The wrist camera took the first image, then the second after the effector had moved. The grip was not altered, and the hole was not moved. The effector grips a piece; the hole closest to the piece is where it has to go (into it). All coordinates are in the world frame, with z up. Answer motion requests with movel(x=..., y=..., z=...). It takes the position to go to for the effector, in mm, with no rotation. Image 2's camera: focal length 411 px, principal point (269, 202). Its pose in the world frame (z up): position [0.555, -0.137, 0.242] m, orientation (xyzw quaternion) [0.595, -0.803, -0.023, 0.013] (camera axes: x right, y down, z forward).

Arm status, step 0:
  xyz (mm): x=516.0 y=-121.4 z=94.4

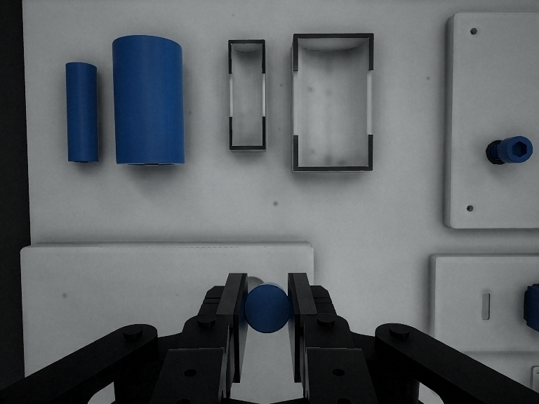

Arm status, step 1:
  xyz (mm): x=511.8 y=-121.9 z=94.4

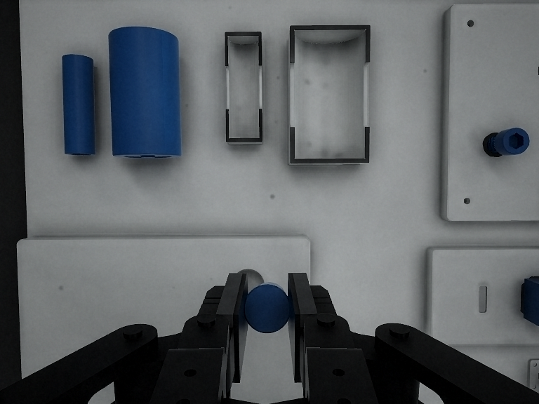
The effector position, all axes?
x=511.8 y=-121.9 z=94.4

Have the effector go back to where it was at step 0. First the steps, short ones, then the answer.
Now at x=511.8 y=-121.9 z=94.4
Move by x=4.2 y=0.5 z=0.0
x: 511.8 + 4.2 = 516.0
y: -121.9 + 0.5 = -121.4
z: 94.4 + 0.0 = 94.4
Final answer: movel(x=516.0, y=-121.4, z=94.4)

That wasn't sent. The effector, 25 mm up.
movel(x=511.8, y=-121.9, z=119.4)
